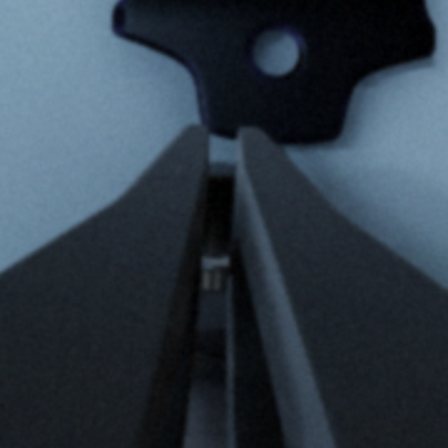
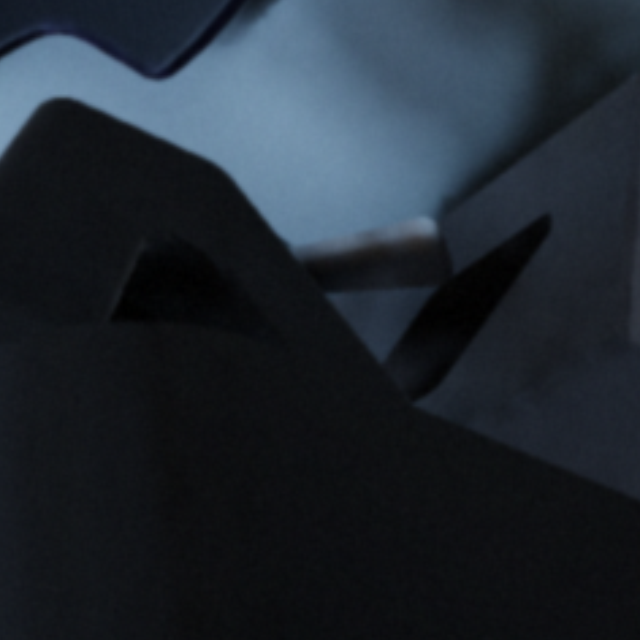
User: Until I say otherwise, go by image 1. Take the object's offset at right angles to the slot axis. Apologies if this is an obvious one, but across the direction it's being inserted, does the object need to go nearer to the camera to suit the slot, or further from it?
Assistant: nearer
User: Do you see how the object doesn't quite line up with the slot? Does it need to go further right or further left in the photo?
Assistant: It needs to go further right.
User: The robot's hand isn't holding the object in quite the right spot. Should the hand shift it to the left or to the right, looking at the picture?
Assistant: It should shift it to the right.
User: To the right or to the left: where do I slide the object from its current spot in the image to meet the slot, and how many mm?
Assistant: To the right, 6.4 mm
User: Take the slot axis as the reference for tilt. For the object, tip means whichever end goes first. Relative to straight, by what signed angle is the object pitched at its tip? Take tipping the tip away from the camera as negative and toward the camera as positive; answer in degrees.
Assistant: +3°
